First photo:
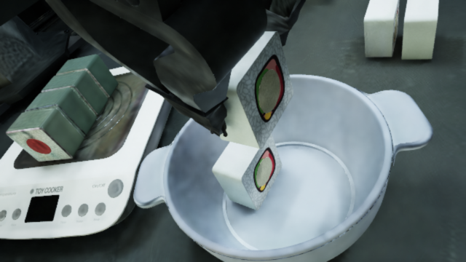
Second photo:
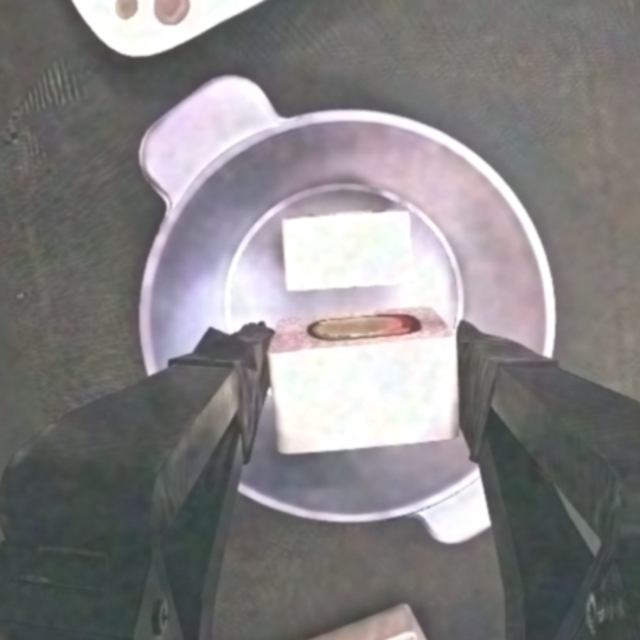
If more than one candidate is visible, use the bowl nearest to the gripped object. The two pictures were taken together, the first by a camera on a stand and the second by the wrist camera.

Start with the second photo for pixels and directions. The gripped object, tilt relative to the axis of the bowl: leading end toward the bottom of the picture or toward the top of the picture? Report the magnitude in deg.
0°
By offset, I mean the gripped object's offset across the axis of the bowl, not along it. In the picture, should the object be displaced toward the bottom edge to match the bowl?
No
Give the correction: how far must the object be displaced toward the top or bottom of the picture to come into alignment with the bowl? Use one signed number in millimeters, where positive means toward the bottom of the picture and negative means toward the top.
-2.2 mm
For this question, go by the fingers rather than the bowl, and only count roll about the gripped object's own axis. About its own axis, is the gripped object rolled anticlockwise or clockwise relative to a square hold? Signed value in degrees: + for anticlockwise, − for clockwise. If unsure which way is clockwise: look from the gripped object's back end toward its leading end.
6
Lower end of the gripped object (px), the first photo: [259, 117]
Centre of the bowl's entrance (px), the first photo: [265, 144]
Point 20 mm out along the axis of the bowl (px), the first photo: [256, 118]
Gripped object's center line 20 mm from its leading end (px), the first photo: [247, 85]
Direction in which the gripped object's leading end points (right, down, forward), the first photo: [0.31, 0.66, 0.68]
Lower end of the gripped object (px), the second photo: [358, 354]
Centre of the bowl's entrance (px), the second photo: [352, 328]
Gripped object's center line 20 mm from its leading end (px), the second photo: [363, 375]
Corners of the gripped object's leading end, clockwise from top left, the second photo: [279, 318], [430, 305], [434, 388], [287, 401]
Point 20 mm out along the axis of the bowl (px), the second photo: [357, 344]
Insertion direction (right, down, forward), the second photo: [0.03, -0.16, 0.99]
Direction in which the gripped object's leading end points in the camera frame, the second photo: [0.03, -0.16, 0.99]
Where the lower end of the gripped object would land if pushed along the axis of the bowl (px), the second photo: [353, 336]
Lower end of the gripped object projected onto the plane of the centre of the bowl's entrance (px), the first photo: [269, 145]
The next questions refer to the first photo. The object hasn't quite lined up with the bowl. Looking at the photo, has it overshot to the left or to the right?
It has overshot to the right.
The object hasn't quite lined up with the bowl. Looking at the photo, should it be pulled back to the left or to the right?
It should be pulled back to the left.
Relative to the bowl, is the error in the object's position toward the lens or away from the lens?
Toward the lens
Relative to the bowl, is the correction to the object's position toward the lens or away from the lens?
Away from the lens
